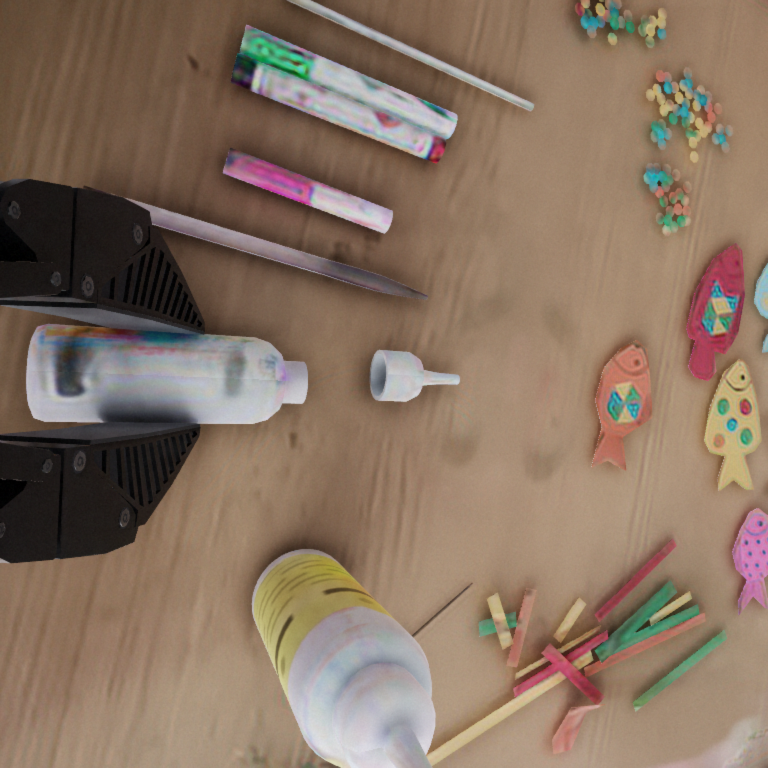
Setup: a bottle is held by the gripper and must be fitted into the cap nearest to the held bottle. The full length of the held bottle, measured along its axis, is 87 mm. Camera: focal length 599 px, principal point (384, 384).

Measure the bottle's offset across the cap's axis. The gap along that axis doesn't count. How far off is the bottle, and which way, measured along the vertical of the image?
4.4 mm toward the bottom
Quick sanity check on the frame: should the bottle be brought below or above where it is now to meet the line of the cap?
Above
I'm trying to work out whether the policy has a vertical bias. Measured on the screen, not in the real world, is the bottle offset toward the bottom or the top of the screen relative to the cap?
Bottom
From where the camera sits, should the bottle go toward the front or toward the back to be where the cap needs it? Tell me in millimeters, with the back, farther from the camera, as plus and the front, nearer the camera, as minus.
+2.0 mm
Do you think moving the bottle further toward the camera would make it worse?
Yes
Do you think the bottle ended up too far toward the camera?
Yes
